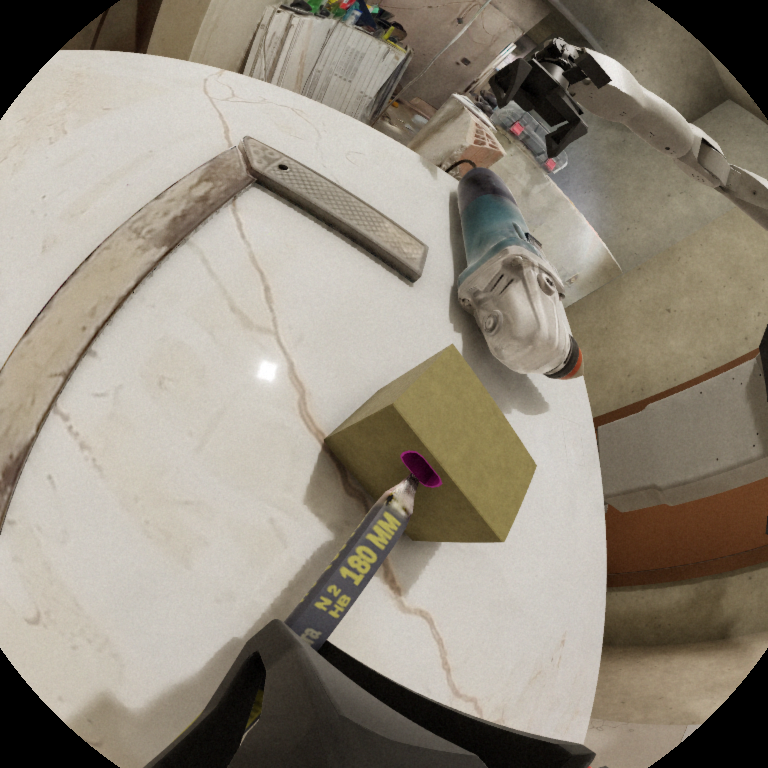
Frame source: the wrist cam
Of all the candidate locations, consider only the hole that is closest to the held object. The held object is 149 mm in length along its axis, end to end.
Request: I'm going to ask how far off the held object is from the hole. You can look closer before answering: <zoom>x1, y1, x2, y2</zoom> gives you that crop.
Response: <zoom>330, 420, 490, 580</zoom>
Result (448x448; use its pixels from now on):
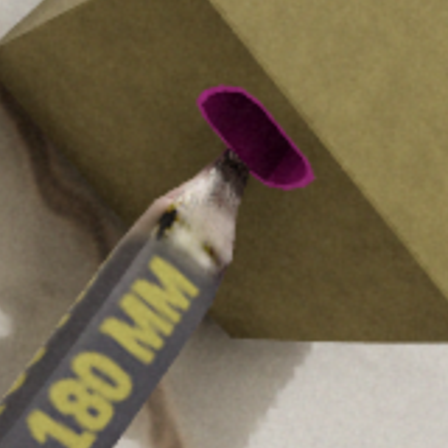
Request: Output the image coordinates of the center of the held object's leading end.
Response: (238, 159)
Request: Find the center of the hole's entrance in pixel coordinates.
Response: (254, 139)
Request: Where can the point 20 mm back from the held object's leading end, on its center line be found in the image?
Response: (157, 280)
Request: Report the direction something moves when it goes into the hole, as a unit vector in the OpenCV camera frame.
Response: [0.57, -0.52, 0.63]
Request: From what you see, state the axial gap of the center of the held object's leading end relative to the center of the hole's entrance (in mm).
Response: 1.5
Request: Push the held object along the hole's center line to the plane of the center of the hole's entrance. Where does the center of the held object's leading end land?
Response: (244, 151)
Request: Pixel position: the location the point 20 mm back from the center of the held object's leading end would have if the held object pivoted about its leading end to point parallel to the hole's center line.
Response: (149, 272)
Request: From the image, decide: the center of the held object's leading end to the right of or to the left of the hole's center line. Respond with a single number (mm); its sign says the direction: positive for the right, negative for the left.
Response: -0.1
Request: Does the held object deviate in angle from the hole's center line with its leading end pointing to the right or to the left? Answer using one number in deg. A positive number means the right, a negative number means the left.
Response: -4
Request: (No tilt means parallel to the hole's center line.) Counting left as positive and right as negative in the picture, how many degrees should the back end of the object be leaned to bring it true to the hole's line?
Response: 4°
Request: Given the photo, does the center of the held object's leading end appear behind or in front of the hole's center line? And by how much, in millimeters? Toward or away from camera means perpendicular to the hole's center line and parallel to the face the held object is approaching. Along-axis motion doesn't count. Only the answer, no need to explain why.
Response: 4.0 mm behind
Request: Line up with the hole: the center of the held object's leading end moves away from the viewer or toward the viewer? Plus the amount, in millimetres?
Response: 4.0 mm toward
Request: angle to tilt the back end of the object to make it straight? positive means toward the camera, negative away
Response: +2°
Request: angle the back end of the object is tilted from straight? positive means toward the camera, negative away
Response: -2°
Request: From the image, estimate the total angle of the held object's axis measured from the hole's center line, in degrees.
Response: 4
